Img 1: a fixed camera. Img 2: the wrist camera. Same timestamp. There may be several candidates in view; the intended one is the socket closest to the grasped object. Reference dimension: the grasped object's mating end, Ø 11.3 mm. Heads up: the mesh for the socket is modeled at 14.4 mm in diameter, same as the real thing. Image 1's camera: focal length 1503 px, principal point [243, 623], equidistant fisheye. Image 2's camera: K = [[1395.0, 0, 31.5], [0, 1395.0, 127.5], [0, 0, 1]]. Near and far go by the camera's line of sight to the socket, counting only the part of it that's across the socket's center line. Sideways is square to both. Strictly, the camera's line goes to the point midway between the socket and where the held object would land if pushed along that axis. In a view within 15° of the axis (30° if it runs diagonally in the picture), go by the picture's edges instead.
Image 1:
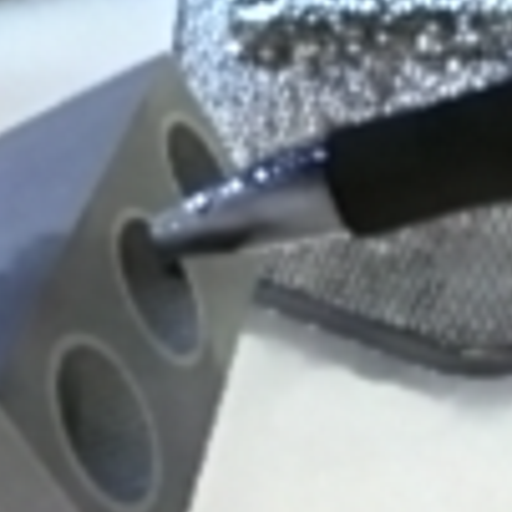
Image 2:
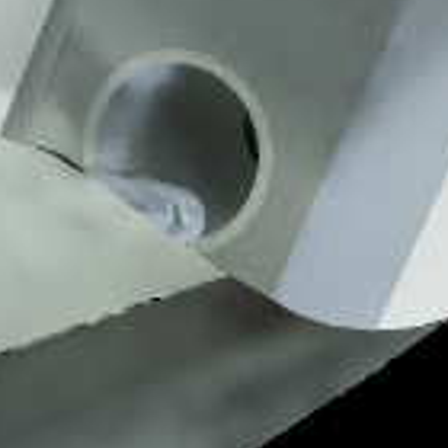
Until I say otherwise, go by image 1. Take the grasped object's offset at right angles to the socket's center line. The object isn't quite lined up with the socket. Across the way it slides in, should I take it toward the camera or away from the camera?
toward
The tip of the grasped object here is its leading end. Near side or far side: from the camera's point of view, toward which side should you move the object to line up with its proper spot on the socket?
Near side
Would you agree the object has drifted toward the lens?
No
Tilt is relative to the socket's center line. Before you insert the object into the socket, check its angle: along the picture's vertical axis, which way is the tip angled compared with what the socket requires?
Up
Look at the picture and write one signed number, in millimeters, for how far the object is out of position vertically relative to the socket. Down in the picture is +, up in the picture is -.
-4.2 mm
